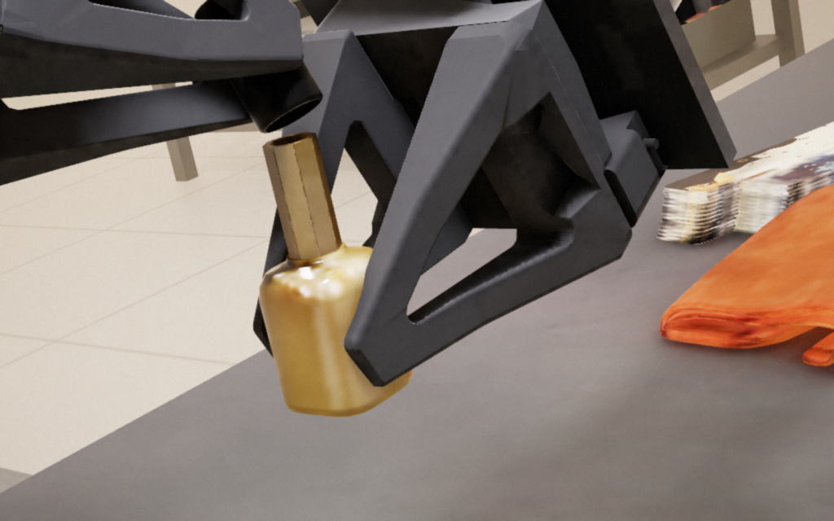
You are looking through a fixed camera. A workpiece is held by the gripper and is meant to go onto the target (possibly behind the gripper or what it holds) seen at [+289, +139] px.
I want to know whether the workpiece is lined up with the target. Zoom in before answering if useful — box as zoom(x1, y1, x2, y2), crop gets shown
zoom(250, 20, 380, 150)
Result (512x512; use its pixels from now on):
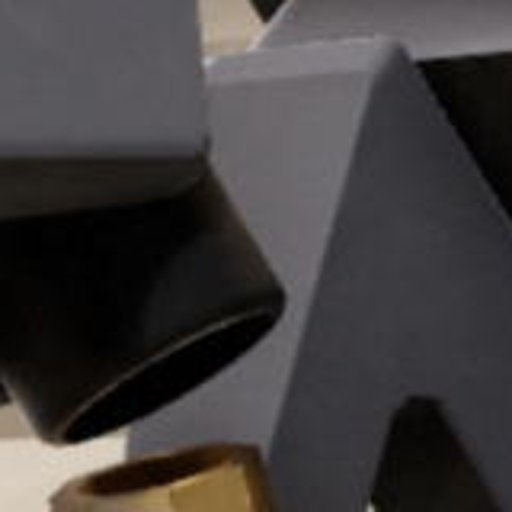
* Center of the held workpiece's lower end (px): x=168, y=378
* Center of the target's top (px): x=153, y=471
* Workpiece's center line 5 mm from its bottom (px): x=122, y=299
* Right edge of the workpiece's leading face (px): x=294, y=307
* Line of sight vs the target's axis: 79°
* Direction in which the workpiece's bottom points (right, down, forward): [0.51, 0.86, -0.06]
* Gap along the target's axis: 4.7 mm
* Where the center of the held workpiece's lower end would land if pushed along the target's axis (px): x=188, y=462
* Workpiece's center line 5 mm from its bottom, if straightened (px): x=148, y=289
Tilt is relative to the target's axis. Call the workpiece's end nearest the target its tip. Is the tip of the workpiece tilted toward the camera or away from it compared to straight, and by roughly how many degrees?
Toward the camera, 21°
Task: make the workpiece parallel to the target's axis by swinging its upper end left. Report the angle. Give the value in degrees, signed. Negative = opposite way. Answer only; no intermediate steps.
-17
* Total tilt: 27°
